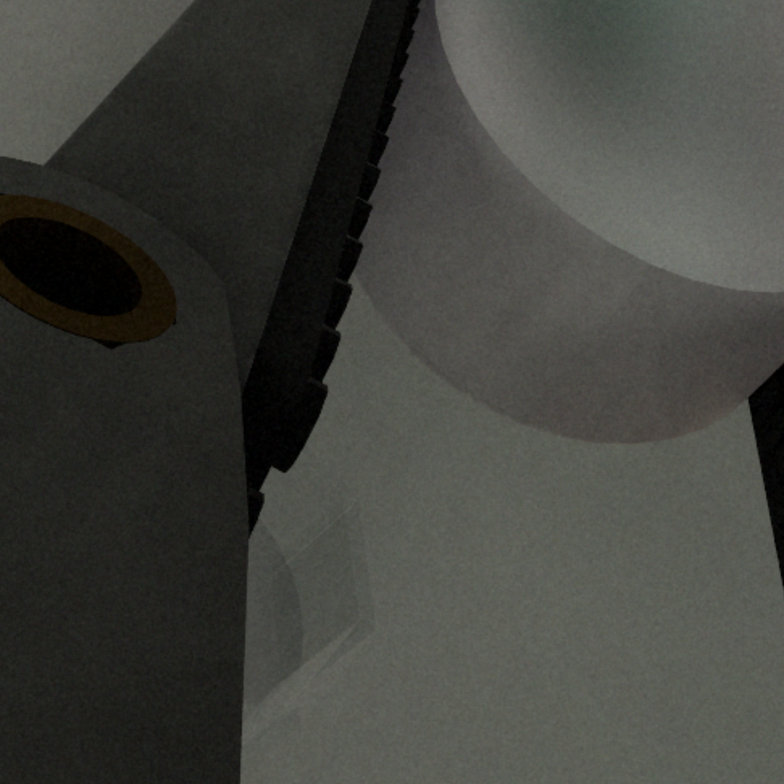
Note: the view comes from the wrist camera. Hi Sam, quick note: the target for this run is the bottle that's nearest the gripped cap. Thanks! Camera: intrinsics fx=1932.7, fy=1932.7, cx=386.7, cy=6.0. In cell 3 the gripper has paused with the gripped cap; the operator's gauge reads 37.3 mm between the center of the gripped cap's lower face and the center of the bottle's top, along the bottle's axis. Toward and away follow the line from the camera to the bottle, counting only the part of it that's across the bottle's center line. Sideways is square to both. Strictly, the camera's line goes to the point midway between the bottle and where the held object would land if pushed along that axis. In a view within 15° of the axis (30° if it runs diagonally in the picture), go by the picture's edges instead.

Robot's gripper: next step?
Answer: Swing the gripped cap's rear end 6 degrees toward the bottom of the picture and 6 degrees to the far side, pivoting on its leading end. Shift the gripped cap 9.2 mm to the near side. Then slide it straight on.
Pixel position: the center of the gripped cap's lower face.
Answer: [548, 230]
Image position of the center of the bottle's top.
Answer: [216, 548]
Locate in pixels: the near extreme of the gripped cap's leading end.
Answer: [406, 364]
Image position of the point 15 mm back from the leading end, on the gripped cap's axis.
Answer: [654, 95]
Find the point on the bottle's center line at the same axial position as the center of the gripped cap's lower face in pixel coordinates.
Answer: [484, 301]
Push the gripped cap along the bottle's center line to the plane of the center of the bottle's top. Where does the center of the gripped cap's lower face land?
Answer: [283, 477]
